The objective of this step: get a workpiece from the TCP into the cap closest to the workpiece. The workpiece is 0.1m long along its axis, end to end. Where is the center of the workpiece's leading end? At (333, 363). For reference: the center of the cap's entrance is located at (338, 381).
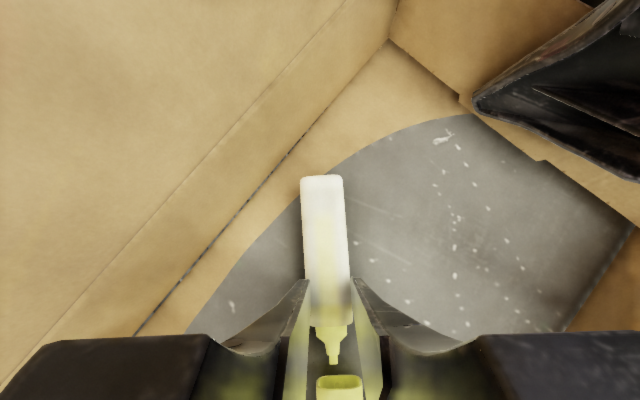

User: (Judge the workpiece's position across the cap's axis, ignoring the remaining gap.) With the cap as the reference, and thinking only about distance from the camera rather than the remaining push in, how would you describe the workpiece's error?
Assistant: Further from the camera than the target
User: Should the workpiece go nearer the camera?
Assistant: Yes
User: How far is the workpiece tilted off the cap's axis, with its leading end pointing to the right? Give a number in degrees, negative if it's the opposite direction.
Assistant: 0
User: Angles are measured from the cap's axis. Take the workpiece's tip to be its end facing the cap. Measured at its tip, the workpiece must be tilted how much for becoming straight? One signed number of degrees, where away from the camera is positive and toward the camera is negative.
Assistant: -9°
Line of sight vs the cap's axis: 66°
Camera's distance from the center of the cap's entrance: 17.2 cm
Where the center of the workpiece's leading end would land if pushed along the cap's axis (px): (334, 380)
